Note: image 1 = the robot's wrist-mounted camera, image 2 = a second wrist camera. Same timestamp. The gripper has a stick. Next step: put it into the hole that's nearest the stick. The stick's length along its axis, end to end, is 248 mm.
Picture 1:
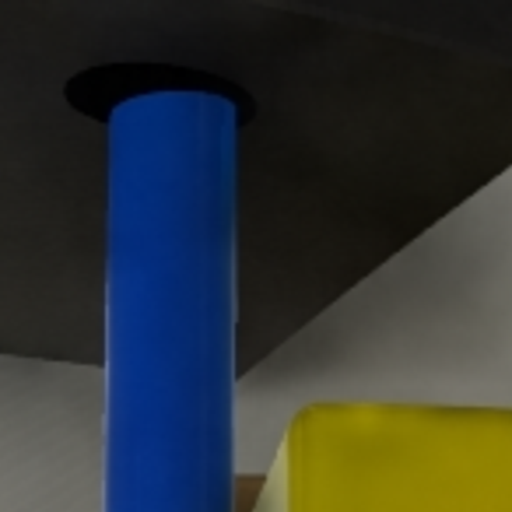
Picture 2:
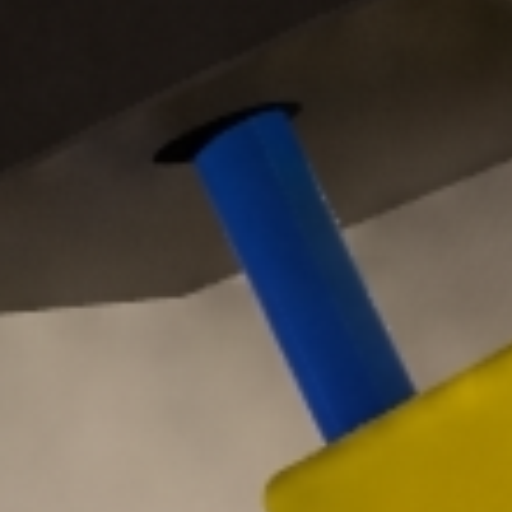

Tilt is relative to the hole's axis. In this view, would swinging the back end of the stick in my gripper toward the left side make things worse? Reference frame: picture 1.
No
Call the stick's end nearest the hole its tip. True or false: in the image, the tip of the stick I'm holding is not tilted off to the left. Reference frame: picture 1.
False
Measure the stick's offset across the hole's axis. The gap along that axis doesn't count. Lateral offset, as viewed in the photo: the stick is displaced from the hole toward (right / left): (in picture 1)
Right
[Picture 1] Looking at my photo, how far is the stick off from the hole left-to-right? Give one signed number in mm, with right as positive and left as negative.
+1 mm
